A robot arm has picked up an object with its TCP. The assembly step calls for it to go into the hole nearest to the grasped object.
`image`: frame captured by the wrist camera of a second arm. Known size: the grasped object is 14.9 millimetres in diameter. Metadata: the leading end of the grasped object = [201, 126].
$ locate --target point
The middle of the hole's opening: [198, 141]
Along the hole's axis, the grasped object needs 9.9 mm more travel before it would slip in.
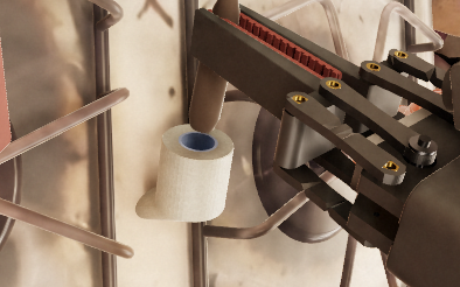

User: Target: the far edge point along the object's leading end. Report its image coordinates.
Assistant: [202, 119]
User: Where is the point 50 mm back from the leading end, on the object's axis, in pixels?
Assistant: [220, 39]
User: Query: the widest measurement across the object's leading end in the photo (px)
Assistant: 25 px
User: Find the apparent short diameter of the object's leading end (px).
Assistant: 15 px
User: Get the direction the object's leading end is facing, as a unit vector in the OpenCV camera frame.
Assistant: [-0.25, 0.78, 0.57]
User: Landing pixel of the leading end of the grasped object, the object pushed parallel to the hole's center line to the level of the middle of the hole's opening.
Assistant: [199, 144]
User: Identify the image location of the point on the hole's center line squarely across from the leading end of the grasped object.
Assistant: [200, 124]
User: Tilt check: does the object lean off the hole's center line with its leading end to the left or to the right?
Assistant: left
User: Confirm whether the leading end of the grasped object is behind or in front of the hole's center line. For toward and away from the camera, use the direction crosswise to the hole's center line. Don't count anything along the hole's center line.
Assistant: in front
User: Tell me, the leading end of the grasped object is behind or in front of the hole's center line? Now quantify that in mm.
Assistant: in front, 2 mm
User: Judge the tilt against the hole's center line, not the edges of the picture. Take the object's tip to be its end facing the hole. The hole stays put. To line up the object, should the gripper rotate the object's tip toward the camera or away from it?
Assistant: Rotate the tip 7° toward the camera.
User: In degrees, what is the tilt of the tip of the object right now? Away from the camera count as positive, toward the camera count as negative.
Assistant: +7°
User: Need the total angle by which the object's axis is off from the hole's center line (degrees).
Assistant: 8°
